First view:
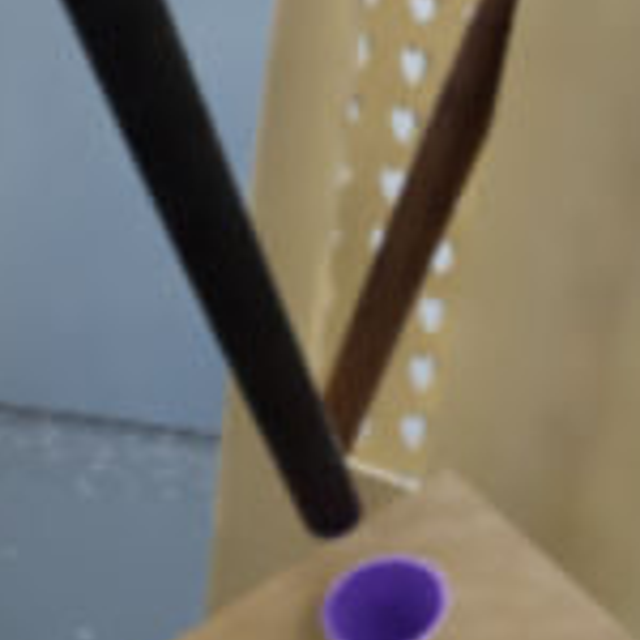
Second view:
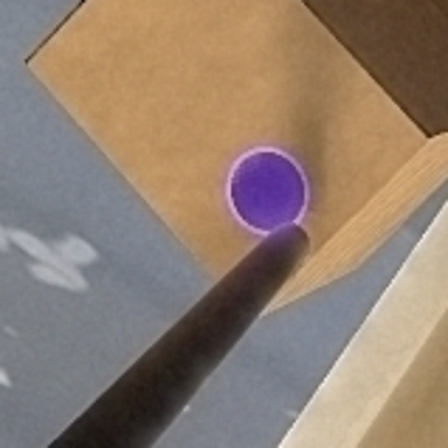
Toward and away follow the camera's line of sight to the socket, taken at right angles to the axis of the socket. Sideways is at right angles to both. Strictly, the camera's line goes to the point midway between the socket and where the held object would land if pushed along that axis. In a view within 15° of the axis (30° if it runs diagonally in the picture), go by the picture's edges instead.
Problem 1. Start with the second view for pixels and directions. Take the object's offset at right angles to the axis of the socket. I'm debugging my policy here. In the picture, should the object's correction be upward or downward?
Upward
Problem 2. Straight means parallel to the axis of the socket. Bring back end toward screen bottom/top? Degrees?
Toward screen top, 7°
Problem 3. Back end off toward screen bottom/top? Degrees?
Toward screen bottom, 7°
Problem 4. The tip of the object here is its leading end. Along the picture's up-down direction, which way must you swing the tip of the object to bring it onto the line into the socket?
Downward
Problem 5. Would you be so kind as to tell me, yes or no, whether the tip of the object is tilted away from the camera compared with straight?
Yes
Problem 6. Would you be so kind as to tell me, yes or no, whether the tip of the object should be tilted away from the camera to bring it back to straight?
No
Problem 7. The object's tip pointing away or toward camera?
away
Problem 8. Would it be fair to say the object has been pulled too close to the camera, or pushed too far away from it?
pulled
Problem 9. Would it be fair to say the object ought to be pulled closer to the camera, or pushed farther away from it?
pushed
